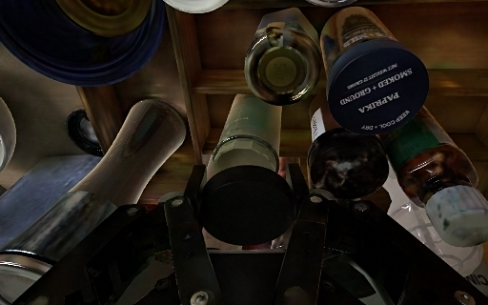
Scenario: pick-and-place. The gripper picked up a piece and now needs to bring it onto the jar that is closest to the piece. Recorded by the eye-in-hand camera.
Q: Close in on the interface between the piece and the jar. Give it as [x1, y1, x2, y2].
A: [160, 70, 360, 270]
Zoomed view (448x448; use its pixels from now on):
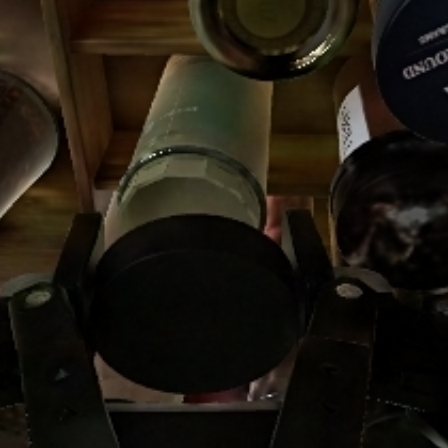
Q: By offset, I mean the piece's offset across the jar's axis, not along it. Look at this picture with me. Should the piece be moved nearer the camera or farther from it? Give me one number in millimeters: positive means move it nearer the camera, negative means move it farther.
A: -14.0 mm
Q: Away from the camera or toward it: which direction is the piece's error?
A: Toward the camera.
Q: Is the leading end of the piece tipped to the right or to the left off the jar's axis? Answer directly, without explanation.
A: left
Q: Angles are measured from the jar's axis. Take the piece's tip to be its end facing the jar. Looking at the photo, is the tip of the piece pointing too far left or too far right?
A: It's pointing too far left.
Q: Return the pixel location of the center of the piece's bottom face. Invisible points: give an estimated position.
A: (193, 292)
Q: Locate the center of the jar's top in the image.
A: (187, 230)
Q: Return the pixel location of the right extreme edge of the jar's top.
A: (257, 244)
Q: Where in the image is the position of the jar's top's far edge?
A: (177, 282)
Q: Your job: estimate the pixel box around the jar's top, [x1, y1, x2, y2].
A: [118, 172, 258, 283]
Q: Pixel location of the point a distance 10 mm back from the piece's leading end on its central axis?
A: (194, 323)
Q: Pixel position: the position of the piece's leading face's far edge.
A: (180, 358)
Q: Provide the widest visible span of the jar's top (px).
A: 141 px
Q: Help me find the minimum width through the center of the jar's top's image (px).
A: 108 px
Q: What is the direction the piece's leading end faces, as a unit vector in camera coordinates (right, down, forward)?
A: [-0.01, -0.59, 0.81]
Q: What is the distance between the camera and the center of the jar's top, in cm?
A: 20.5 cm
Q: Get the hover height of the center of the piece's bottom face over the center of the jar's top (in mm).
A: 39.5 mm
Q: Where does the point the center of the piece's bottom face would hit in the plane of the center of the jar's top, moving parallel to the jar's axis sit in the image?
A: (210, 198)
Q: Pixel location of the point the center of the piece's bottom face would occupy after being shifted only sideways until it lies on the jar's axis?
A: (167, 327)
